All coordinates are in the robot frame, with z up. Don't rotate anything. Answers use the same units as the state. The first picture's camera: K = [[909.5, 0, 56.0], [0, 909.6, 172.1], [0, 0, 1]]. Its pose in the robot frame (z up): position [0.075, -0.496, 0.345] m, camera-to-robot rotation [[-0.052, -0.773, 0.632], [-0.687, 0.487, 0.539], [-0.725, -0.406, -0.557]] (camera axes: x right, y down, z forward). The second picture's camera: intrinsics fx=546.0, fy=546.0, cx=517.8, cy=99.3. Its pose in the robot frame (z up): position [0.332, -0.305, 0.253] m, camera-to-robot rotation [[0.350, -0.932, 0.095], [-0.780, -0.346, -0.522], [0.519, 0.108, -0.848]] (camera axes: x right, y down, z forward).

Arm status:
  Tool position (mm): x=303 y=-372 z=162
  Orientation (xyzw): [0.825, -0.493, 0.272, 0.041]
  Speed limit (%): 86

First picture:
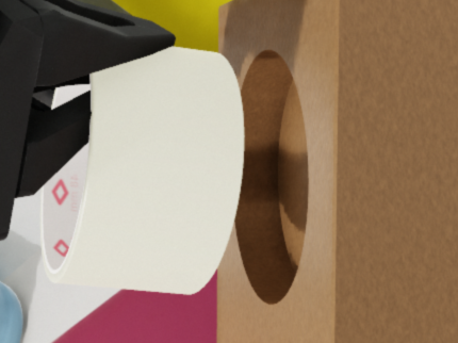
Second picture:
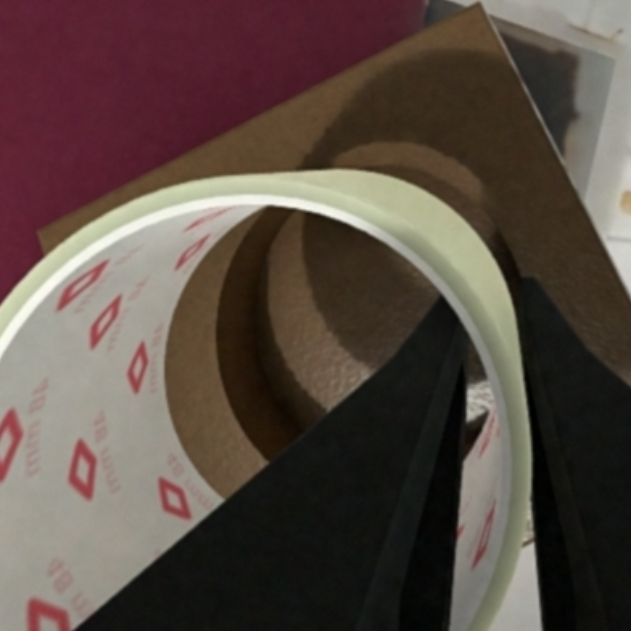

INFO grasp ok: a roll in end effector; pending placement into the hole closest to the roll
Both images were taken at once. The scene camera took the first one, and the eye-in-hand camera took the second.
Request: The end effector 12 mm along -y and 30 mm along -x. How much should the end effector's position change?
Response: x=-30 y=-12 z=0
